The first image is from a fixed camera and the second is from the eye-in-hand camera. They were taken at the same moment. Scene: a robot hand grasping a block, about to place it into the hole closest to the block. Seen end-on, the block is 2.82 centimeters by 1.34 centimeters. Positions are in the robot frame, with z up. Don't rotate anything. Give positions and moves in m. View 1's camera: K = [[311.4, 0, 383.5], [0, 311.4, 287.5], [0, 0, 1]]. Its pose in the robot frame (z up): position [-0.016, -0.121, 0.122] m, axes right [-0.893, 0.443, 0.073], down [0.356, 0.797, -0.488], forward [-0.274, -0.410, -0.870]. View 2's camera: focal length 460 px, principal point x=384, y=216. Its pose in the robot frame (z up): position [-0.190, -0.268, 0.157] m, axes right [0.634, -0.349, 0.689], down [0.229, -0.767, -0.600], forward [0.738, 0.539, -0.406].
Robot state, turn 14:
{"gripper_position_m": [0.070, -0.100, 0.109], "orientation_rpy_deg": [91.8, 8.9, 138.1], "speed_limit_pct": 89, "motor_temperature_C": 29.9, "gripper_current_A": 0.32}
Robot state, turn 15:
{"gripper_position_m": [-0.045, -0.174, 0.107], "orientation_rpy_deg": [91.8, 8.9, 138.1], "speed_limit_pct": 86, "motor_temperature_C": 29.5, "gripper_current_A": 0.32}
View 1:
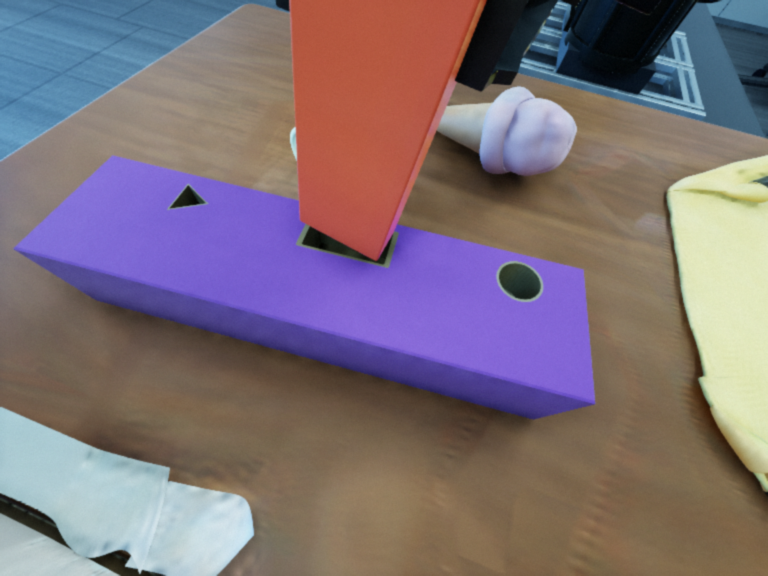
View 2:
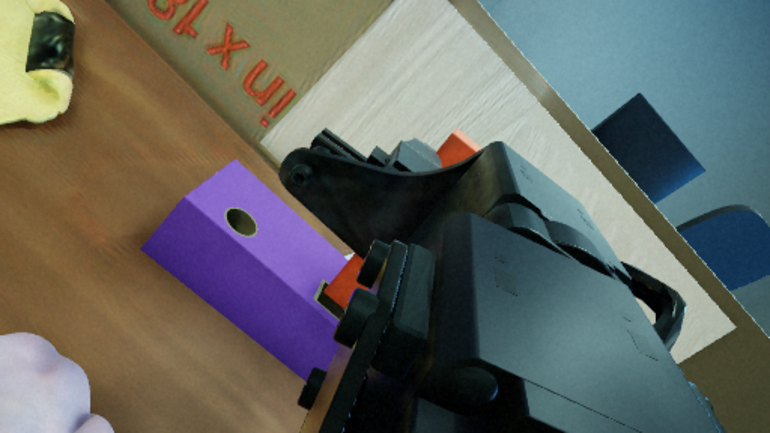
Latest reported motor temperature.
29.5 C

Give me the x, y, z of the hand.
[-0.045, -0.174, 0.107]

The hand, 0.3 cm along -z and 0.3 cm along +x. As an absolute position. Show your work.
Now at [-0.045, -0.174, 0.107]
Move by [0.003, 0.000, -0.003]
x: -0.045 + 0.003 = -0.042
y: -0.174 + 0.000 = -0.174
z: 0.107 - 0.003 = 0.104
So: [-0.042, -0.174, 0.104]
